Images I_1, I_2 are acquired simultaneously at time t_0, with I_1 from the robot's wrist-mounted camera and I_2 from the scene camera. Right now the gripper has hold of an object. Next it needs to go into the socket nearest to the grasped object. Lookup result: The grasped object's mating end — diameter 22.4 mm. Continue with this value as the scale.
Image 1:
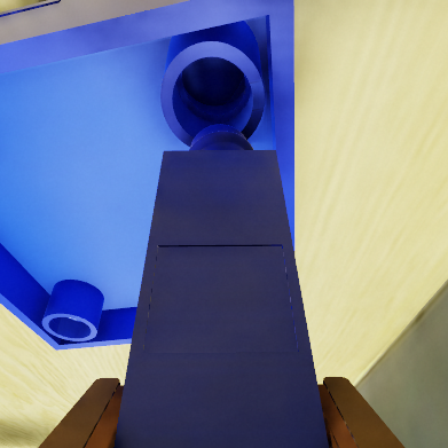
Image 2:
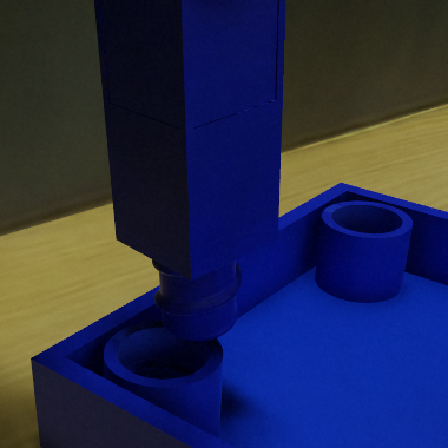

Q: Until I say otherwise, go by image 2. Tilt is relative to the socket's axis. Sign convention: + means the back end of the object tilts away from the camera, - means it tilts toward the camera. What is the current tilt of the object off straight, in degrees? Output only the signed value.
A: -1.7

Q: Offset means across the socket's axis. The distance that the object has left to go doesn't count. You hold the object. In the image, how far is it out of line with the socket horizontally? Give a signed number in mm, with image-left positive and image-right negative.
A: -9.6 mm

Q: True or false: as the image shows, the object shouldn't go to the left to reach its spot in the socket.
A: False

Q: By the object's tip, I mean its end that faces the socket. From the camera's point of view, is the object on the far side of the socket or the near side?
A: The far side

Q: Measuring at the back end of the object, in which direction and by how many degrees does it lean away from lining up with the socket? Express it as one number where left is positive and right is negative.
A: +2.7°

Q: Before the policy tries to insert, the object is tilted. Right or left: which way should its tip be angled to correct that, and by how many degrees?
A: Left, 2.7 degrees
